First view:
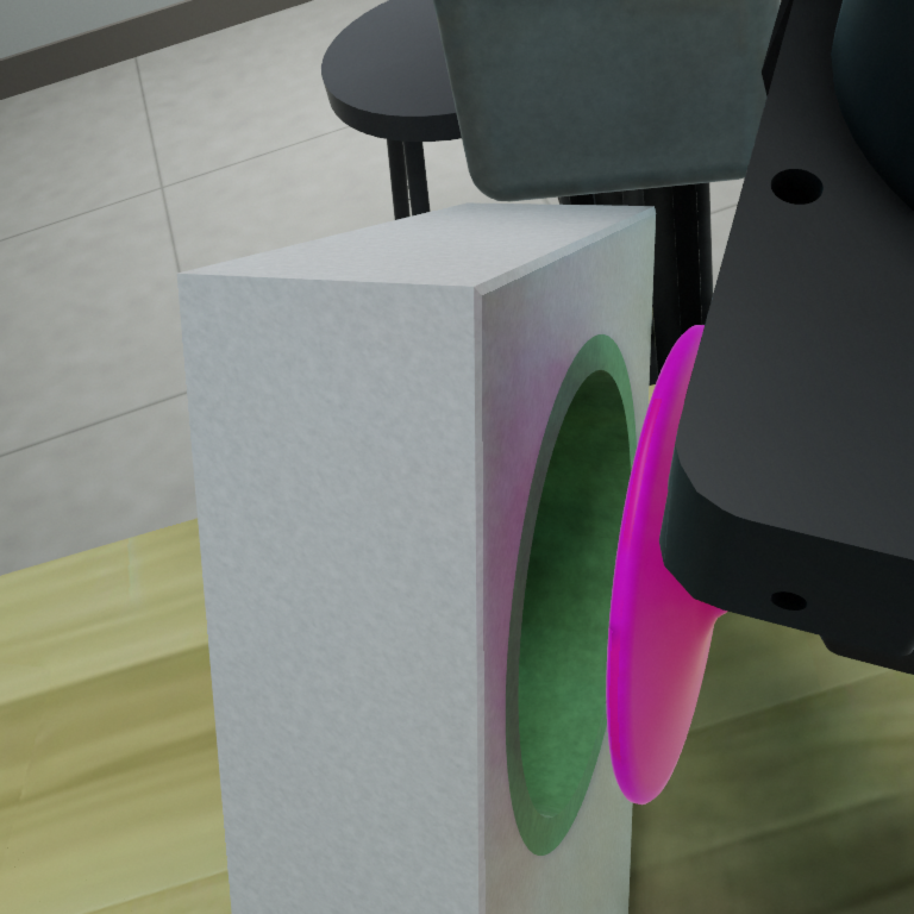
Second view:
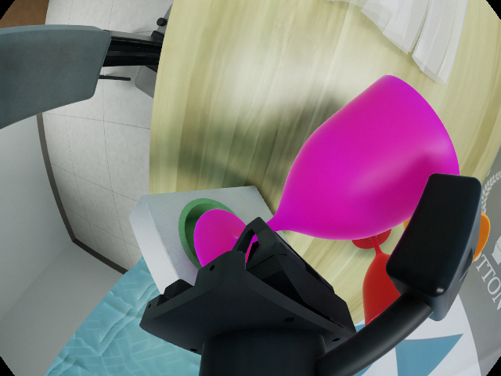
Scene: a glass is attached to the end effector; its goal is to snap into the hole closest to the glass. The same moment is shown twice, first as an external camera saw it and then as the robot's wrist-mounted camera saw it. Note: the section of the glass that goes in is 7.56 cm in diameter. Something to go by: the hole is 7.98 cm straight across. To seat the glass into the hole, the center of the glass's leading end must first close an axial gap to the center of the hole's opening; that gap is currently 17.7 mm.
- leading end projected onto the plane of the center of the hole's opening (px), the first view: (563, 548)
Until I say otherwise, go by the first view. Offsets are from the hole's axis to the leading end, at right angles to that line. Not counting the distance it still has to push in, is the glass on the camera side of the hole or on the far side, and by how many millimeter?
On the camera side, 19 mm.
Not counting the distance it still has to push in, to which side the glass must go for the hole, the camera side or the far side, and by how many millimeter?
To the far side, 19 mm.
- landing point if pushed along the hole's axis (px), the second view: (218, 255)
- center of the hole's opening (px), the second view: (220, 238)
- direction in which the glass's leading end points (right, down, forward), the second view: [-0.71, 0.51, 0.48]
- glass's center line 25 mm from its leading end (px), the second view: (250, 237)
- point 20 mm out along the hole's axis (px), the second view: (233, 229)
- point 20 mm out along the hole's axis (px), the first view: (695, 605)
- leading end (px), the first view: (670, 561)
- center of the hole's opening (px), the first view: (584, 590)
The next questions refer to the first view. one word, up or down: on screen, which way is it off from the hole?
up
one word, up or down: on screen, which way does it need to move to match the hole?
down
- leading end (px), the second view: (230, 248)
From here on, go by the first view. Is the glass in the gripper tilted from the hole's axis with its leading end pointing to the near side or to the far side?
far side
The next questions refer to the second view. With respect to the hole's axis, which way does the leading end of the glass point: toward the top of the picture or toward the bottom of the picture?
up
